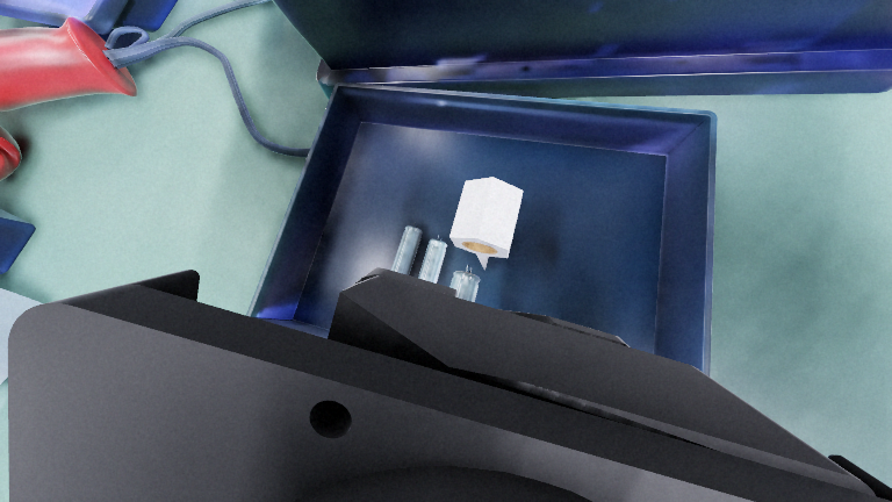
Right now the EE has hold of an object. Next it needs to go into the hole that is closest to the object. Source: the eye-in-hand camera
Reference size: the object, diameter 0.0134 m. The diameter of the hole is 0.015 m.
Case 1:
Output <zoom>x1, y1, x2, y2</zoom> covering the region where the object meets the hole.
<zoom>400, 190, 520, 310</zoom>
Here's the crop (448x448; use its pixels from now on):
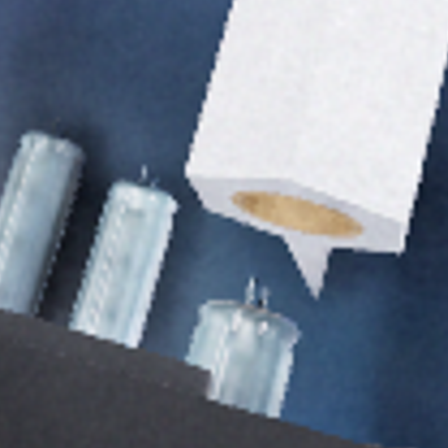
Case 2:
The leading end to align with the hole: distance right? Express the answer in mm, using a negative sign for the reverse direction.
2
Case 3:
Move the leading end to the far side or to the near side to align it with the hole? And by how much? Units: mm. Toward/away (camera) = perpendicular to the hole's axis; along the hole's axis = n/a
Can't tell exactly from this view: probably between 11 mm to the near side and 1 mm to the near side. A closer look or another angle would help.
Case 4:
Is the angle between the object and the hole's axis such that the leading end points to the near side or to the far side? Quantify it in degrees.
1.1 degrees to the near side
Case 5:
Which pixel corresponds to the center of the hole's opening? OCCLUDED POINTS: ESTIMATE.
(296, 215)
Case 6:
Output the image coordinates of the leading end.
(260, 282)
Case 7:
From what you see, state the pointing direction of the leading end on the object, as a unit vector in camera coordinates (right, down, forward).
[0.27, -0.95, 0.18]
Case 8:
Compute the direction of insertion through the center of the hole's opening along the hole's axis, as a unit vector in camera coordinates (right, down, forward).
[0.27, -0.94, 0.20]
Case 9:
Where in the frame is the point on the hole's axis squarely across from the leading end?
(279, 283)
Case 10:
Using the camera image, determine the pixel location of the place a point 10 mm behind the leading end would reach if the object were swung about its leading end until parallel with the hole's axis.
(241, 354)
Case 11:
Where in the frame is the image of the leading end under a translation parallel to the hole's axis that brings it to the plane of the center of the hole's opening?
(277, 216)
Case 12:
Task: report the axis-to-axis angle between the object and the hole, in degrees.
1.1
